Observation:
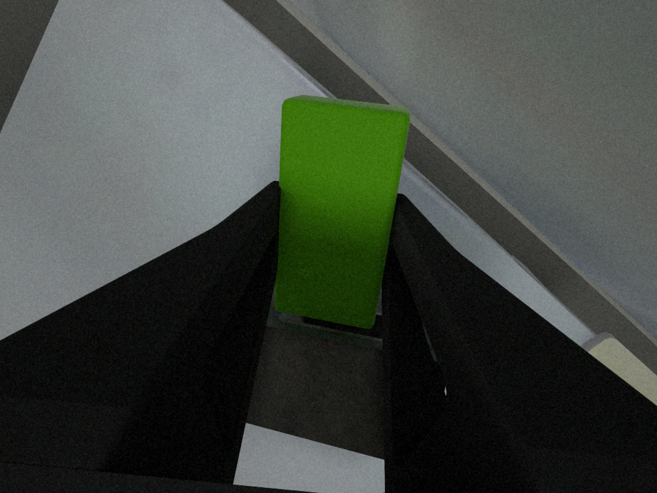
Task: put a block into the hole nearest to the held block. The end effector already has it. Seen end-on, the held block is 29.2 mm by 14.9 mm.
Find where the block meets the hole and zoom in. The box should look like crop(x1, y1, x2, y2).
crop(150, 60, 480, 390)
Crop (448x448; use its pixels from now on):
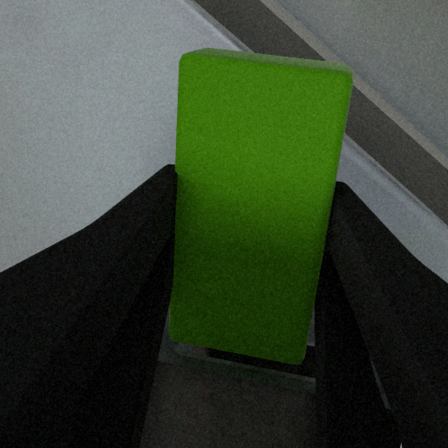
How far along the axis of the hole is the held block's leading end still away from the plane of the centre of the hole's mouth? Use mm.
2.8 mm
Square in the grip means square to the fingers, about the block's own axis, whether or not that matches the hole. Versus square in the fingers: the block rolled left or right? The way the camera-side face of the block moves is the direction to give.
left
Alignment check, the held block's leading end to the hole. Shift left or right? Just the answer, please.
right
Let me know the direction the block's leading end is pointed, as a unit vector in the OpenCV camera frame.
[-0.09, 0.90, 0.43]
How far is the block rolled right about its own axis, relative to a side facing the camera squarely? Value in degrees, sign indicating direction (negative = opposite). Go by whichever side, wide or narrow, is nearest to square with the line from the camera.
-8
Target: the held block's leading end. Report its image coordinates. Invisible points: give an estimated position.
(240, 336)
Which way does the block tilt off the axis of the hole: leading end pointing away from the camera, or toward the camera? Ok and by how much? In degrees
away, 11°
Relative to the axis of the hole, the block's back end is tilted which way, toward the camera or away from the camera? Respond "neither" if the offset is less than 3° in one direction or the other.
toward
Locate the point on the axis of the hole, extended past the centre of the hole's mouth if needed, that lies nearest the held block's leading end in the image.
(266, 339)
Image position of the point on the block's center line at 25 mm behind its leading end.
(251, 233)
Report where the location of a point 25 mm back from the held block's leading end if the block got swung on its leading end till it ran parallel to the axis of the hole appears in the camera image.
(252, 225)
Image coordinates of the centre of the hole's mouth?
(264, 351)
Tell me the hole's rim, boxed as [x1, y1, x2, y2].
[188, 326, 335, 381]
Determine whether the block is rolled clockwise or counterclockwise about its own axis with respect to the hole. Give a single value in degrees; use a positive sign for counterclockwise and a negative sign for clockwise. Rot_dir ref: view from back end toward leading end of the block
4
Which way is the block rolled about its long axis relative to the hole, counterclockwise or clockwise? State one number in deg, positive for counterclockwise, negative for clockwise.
4
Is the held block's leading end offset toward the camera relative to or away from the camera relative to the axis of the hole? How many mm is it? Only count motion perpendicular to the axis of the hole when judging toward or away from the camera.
0.0 mm
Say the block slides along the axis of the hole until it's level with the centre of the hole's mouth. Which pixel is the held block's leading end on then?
(238, 348)
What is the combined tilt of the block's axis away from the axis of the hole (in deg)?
11°
